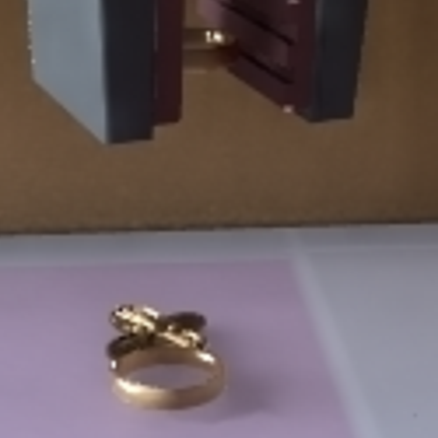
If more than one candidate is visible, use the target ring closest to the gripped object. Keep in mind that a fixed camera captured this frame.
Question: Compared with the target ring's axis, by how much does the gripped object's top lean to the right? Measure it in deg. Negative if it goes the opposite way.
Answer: 0
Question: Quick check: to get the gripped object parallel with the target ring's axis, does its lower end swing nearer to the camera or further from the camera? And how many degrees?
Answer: 0°
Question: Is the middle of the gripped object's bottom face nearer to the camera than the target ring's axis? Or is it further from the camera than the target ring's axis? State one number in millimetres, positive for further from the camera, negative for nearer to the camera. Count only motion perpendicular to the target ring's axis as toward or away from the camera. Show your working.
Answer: Lower end at (181, 59), target ring at (165, 366)
Gap along the axis ≈ 33.2 mm
Pushed straight on, it lands at (181, 355)
Its miss has a component of 10.9 px further from the camera
Scale that way ≈ 3.77 px/mm
Offset = 10.9 / 3.77 = 2.9 mm
=> +2.9
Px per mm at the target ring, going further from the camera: 3.8
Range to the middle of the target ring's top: 16.6 cm
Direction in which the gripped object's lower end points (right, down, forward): [-0.02, 0.95, 0.30]
